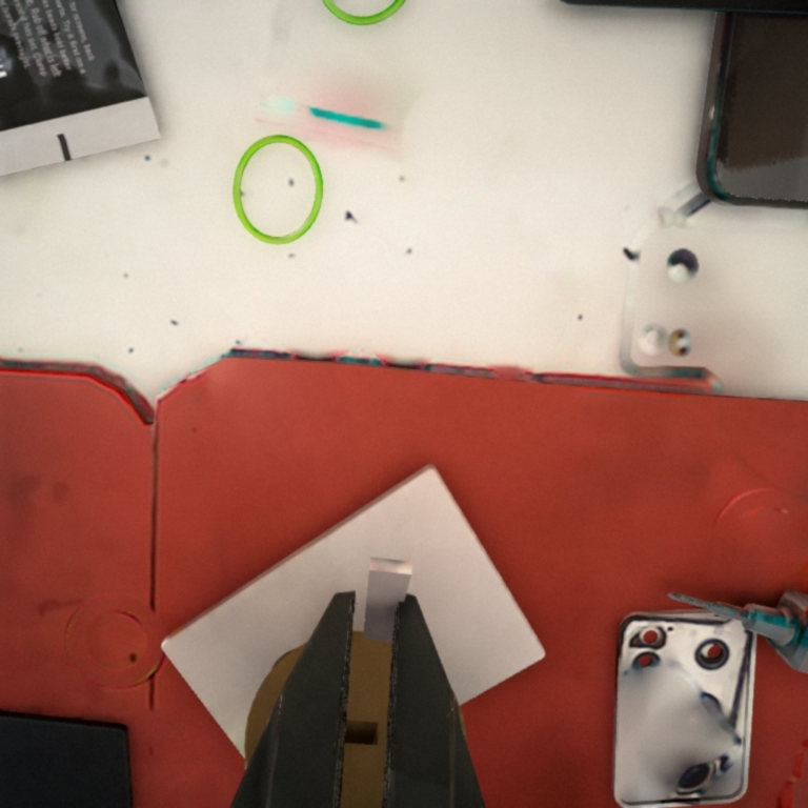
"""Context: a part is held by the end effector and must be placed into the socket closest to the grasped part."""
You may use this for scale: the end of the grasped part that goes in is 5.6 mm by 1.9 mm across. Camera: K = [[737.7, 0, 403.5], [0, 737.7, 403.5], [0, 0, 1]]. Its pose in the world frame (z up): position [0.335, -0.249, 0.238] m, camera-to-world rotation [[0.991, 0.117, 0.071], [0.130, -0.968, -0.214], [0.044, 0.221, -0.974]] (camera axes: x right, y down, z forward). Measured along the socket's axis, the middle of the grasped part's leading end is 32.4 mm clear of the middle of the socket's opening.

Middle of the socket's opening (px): (358, 732)
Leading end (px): (379, 637)
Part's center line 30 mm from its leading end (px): (393, 568)
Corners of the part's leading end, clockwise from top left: (366, 630), (392, 632), (392, 643), (365, 641)
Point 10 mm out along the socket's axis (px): (362, 712)
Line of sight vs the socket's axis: 20.9°
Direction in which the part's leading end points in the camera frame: [-0.09, 0.58, 0.81]
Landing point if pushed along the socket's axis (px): (361, 712)
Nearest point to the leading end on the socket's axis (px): (375, 659)
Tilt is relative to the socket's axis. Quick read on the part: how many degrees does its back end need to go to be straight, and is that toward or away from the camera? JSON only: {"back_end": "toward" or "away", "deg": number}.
{"back_end": "away", "deg": 9.4}
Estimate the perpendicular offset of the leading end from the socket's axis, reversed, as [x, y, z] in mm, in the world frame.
[-0.5, -2.2, 3.4]
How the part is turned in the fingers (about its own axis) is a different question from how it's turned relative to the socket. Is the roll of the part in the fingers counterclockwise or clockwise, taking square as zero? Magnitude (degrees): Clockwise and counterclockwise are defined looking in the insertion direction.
Clockwise, 0.9°
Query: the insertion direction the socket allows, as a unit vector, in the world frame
[0.00, -0.84, -0.54]
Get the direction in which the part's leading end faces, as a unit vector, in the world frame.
[0.03, -0.74, -0.67]
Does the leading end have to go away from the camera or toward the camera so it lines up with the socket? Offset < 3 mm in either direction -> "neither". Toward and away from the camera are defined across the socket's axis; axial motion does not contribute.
Toward
